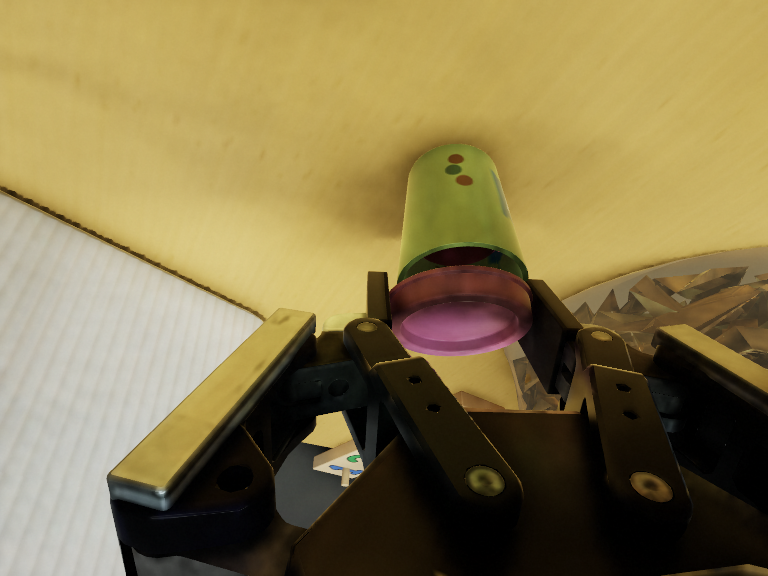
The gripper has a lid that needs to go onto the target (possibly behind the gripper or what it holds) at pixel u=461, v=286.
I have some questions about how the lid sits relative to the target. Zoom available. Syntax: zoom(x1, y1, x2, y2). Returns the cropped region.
zoom(330, 160, 600, 430)
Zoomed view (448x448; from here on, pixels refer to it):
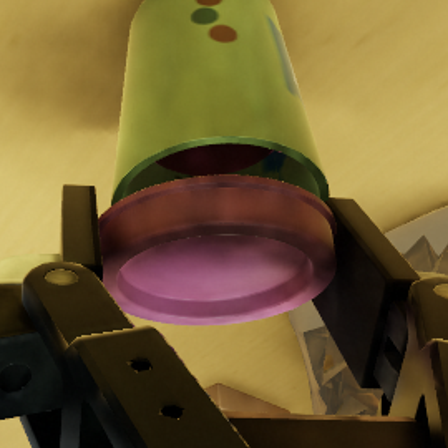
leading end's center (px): (210, 239)
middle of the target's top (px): (218, 209)
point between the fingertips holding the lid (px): (201, 230)
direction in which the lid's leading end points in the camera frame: [0.00, -0.87, 0.50]
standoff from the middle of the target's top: 7.6 mm
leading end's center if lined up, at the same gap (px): (221, 239)
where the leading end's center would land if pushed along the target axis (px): (207, 209)
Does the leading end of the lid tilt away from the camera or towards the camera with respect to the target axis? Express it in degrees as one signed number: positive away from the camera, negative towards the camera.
-7
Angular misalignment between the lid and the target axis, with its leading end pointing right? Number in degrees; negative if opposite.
0
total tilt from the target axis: 7 deg
